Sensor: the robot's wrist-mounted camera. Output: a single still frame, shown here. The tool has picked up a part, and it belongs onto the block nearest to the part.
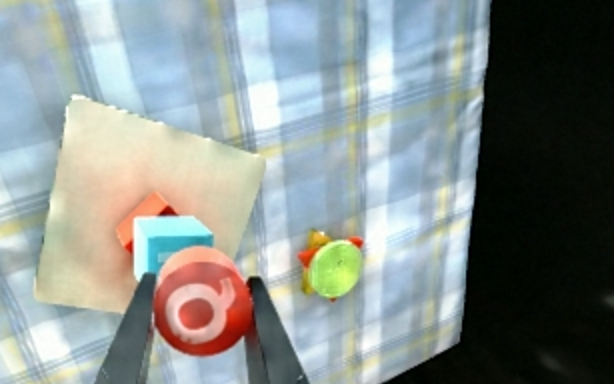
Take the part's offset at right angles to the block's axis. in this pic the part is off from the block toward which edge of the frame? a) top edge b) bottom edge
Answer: a
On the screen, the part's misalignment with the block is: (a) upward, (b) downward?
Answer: (a) upward
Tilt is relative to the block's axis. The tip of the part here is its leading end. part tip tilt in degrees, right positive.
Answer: 14.5
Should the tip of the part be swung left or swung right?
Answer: It should be swung left.
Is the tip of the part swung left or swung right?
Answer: It's swung right.
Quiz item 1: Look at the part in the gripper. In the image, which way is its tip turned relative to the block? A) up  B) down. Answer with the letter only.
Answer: B
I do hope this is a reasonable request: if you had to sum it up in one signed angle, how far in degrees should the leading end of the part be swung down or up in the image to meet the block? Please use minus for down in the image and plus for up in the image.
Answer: +10.0°
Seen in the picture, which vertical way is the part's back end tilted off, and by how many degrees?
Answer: Up, 10.0°
